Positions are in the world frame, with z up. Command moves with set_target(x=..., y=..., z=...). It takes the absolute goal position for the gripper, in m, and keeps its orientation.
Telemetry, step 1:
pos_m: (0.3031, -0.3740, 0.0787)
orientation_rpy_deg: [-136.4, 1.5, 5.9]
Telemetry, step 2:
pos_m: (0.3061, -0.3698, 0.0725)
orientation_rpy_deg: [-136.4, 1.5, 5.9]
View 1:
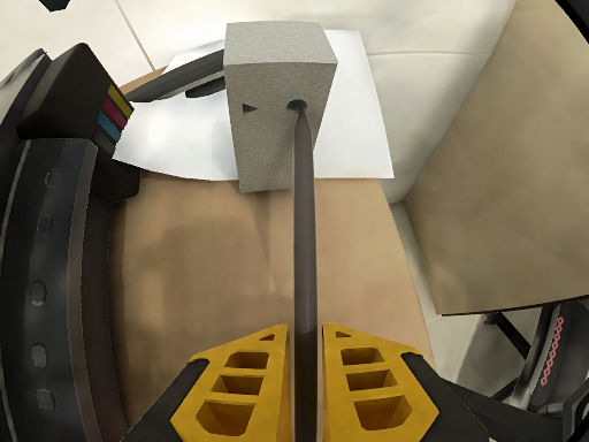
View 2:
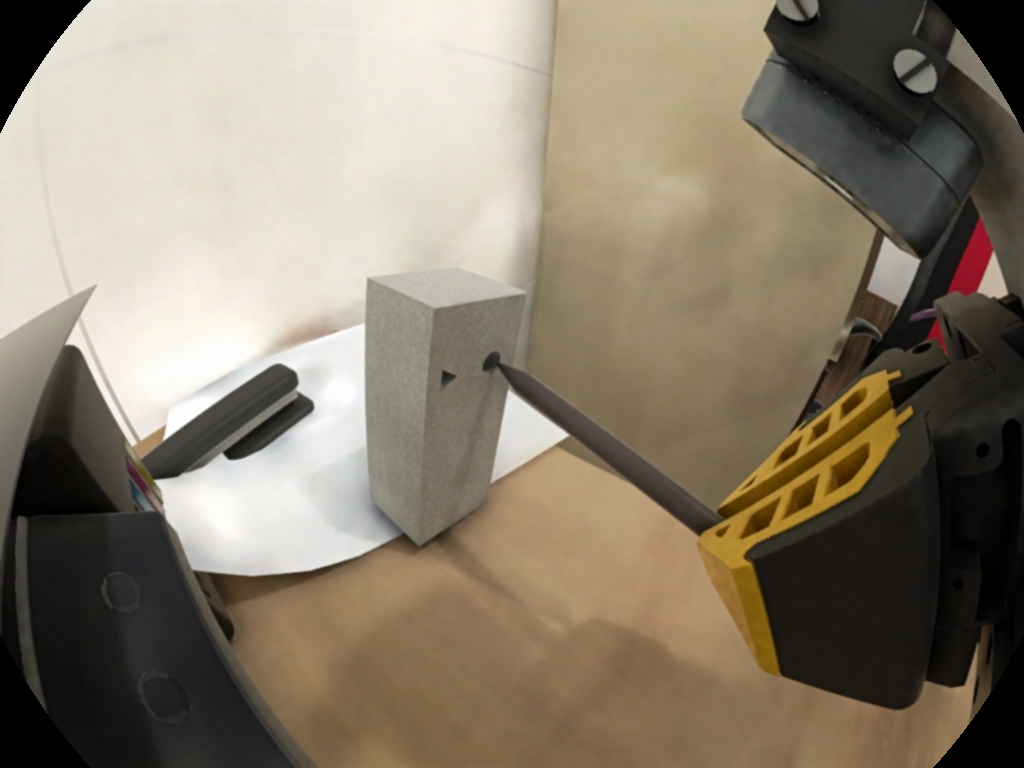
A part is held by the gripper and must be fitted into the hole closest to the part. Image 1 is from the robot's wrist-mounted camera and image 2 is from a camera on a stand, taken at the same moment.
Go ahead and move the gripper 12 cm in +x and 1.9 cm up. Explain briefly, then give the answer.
Now at (0.3061, -0.3698, 0.0725)
Move by (0.1200, 0.0000, 0.0190)
x: 0.3061 + 0.1200 = 0.4261
y: -0.3698 + 0.0000 = -0.3698
z: 0.0725 + 0.0190 = 0.0915
So: set_target(x=0.4261, y=-0.3698, z=0.0915)
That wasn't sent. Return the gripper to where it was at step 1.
set_target(x=0.3031, y=-0.3740, z=0.0787)
